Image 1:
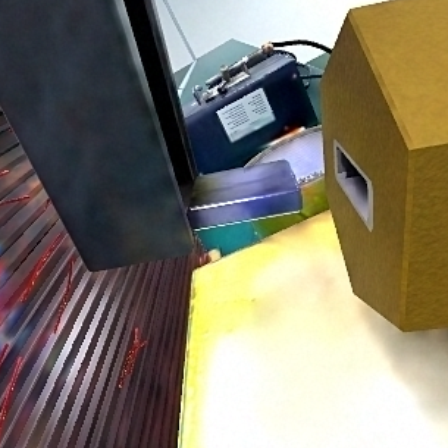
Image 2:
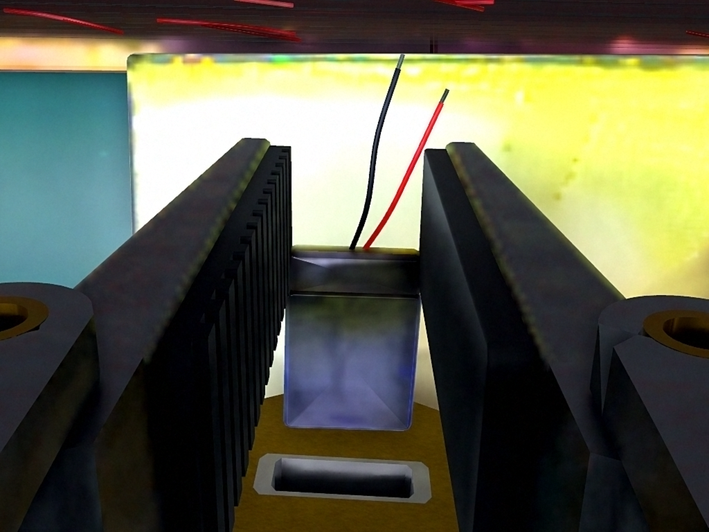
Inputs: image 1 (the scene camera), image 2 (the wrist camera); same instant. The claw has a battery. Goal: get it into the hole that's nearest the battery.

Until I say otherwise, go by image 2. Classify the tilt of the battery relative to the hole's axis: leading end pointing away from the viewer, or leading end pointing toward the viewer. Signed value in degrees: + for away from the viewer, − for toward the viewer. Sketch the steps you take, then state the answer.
If it were straight, the battery would be seen about 56° from end-on
It's seen about 58° from end-on
Its back end leans 58 - 56 = 2° away from the viewer, so its leading end points toward the viewer
Final answer: -2
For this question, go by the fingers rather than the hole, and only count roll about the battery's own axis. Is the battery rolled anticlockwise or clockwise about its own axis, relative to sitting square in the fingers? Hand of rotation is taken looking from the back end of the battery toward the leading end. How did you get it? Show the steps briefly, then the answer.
Across its leading end, its midline runs from (283, 420) to (409, 424)
Square in the fingers, that would run from (284, 419) to (409, 425)
So it's rolled about 2° anticlockwise
Final answer: anticlockwise
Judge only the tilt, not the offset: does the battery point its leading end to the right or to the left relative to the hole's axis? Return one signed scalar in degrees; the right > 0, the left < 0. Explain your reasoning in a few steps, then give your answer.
Leading end at (347, 422)
50 mm back along its center line: (363, 104)
If it were straight, that would be at (364, 105)
The difference has a component of 1.5 px to the left
At about 7.42 px/mm, that's 1.5 / 7.42 = 0.2 mm
Its back end leans asin(0.2 / 50) = 0° that way
Final answer: 0
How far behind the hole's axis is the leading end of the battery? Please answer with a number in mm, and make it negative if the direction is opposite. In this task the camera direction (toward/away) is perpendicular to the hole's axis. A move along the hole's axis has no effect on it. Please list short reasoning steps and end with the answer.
Image 2: leading end at (347, 422), hole at (343, 477)
Image 1: leading end at (295, 182), hole at (350, 180)
Let g be the gap along the axis, d the offset away from image 2's camera, and s the offset to the right in image 2
s ≈ 0.1 mm
In image 2 it looks 8.4 mm out along the axis: 0.79 g + 0.61 d = 8.4
In image 1 it looks -1.4 mm across the axis (down is positive): 0.9 d - 0.43 s = -1.4
Solving: g = 11.8 mm, d = -1.5 mm
Final answer: -1.5
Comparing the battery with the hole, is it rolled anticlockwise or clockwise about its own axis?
anticlockwise
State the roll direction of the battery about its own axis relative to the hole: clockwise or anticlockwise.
anticlockwise
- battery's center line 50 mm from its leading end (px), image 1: (83, 222)
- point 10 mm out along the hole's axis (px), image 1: (304, 187)
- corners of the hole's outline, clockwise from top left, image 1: (336, 144), (368, 183), (367, 223), (337, 178)
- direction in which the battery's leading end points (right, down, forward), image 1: [0.98, -0.18, -0.13]
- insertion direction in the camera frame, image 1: [0.98, -0.15, -0.12]
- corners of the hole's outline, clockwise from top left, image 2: (276, 457), (411, 465), (414, 498), (270, 490)
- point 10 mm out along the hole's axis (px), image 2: (346, 426)
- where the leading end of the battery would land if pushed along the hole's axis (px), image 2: (343, 483)
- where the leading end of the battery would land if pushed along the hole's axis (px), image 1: (350, 173)
